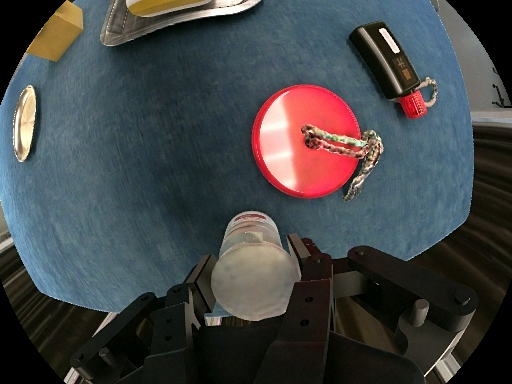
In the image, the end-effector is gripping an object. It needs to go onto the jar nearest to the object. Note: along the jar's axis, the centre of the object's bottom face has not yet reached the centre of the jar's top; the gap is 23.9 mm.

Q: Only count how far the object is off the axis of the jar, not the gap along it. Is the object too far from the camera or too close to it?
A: Too close to the camera, by 1.7 mm.
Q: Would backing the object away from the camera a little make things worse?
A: No
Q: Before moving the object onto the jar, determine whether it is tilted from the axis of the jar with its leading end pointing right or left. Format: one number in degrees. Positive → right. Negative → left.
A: +3
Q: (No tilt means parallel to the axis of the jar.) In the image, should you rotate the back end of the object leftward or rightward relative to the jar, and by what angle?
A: Rightward, 3°
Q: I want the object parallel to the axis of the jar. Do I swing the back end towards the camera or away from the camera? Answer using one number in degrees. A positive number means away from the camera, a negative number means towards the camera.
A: +14
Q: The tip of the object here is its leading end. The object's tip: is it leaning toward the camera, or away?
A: away
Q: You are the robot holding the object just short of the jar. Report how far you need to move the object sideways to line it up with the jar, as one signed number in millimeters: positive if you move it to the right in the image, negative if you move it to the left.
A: -2.8 mm
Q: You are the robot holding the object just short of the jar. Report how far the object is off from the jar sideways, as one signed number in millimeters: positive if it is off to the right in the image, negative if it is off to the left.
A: +2.8 mm
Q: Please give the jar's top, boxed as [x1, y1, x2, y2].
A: [218, 231, 284, 284]
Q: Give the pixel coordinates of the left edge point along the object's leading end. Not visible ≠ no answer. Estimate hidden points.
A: (214, 277)
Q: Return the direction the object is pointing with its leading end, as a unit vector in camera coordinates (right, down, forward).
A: [0.04, 0.00, 1.00]
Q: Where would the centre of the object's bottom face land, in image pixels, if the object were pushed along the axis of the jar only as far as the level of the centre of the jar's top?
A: (255, 258)
